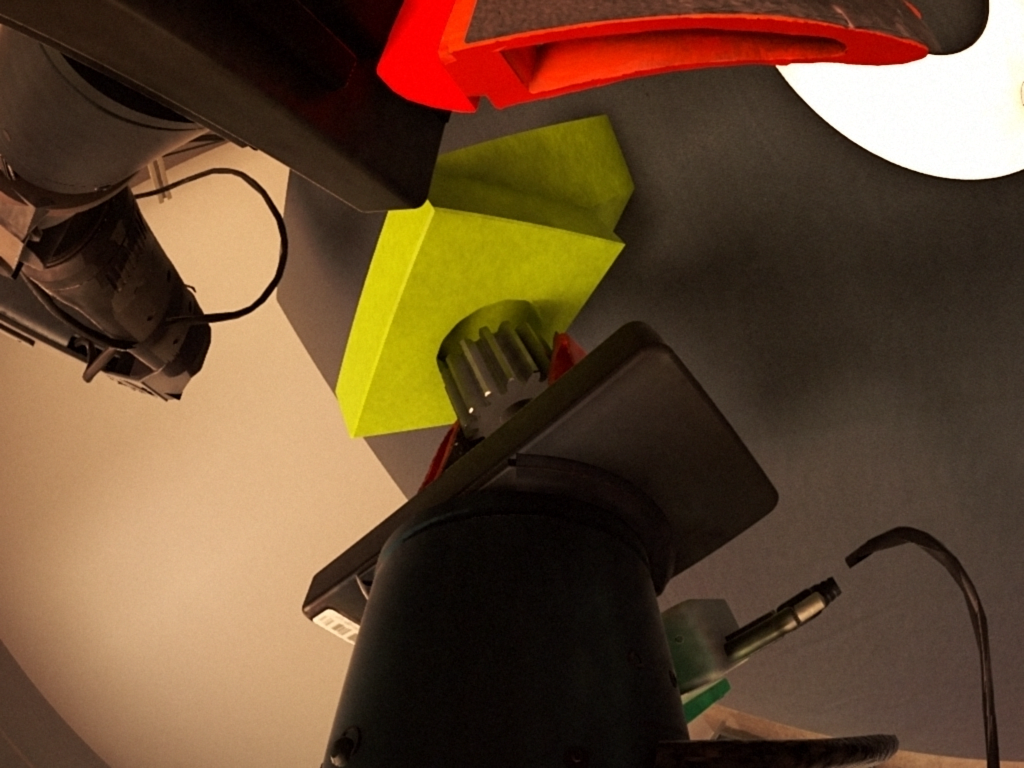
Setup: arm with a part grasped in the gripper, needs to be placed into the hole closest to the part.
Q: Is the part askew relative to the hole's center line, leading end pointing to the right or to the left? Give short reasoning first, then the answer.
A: Leading end at (493, 362)
20 mm back along its center line: (514, 401)
If it were straight, that would be at (517, 402)
The difference has a component of 2.1 px to the left
At about 2.77 px/mm, that's 2.1 / 2.77 = 0.8 mm
Its tail end leans asin(0.8 / 20) = 2° that way, so its leading end points to the right
Answer: Right

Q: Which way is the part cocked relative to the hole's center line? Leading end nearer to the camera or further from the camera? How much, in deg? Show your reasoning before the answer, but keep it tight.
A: If it were straight, the part would be seen about 58° from end-on
It's seen about 52° from end-on
Its tail end leans 58 - 52 = 6° nearer to the camera, so its leading end points further from the camera
Answer: Further, 6°

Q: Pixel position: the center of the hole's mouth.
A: (491, 343)

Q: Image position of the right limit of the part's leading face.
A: (541, 335)

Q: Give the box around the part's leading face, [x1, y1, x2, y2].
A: [441, 319, 543, 398]

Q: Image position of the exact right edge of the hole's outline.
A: (541, 313)

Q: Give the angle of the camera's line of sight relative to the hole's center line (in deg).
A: 56°

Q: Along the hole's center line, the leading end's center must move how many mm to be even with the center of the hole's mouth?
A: 8.4 mm

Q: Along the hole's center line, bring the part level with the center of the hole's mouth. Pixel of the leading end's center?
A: (484, 346)

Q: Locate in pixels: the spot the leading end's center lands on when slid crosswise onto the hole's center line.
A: (500, 359)

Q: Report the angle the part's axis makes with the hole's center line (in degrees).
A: 6°
